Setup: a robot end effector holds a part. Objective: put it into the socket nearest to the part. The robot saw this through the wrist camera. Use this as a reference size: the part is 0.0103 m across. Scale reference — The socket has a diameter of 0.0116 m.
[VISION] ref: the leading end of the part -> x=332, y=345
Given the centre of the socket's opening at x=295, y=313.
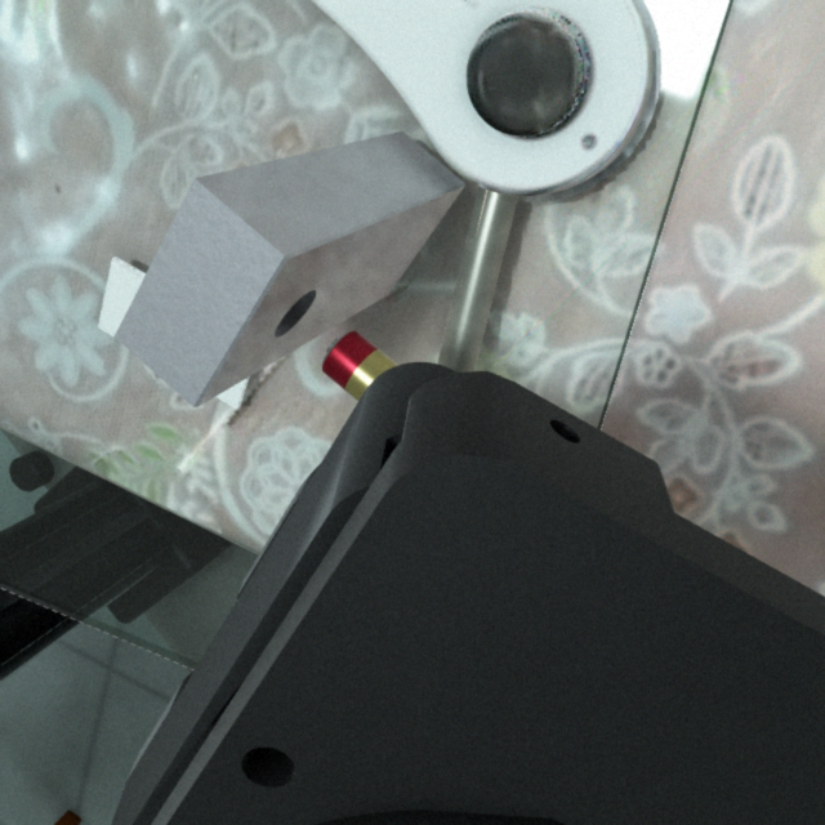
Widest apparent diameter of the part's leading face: 48 px
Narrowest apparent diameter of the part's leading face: 12 px
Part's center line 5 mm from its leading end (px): x=351, y=361
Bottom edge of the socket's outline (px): x=275, y=337
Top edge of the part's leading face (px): x=347, y=326
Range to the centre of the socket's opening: 17.6 cm
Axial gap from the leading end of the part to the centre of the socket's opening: 8.2 mm
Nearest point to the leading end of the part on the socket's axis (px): x=328, y=342
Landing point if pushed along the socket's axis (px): x=300, y=317
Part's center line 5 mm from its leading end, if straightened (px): x=351, y=362
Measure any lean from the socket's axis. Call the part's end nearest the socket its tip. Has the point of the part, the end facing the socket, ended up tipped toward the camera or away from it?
Away from it
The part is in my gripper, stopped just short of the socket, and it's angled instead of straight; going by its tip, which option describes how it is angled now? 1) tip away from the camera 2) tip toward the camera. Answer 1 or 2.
1
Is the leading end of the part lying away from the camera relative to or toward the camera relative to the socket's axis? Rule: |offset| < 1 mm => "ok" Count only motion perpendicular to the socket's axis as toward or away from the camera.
Away
